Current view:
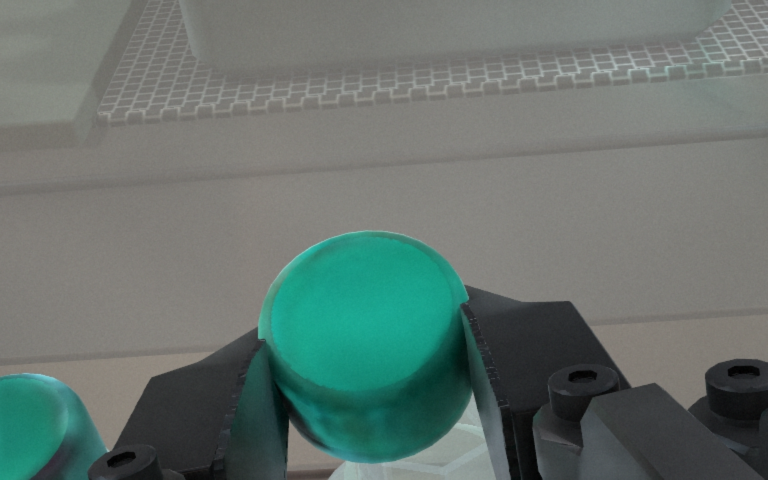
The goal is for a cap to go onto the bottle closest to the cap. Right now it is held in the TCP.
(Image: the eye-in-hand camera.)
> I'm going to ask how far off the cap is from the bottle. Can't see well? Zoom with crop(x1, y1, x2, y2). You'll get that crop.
crop(210, 10, 680, 480)
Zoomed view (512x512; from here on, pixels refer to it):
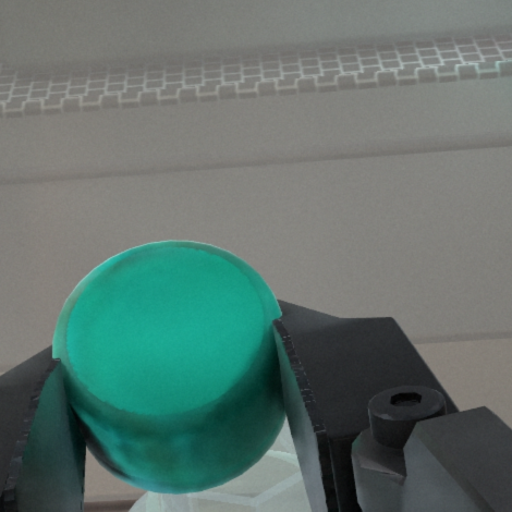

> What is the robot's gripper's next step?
Tilt the cap's rear end 3° right and 12° to the far side, pivoting on its leading end. Shift the cap 7 mm right. Then guide it straight on.

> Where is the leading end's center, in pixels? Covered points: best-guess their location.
(182, 393)

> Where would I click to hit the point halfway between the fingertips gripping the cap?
(174, 335)

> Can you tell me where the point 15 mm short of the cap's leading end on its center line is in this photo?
(167, 337)

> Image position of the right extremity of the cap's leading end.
(289, 378)

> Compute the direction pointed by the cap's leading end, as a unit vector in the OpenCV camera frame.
[0.12, 0.61, 0.78]

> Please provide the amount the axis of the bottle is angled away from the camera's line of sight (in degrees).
39°

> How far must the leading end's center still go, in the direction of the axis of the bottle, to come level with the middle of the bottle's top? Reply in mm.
10 mm

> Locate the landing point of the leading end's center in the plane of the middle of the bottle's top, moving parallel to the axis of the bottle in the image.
(188, 438)
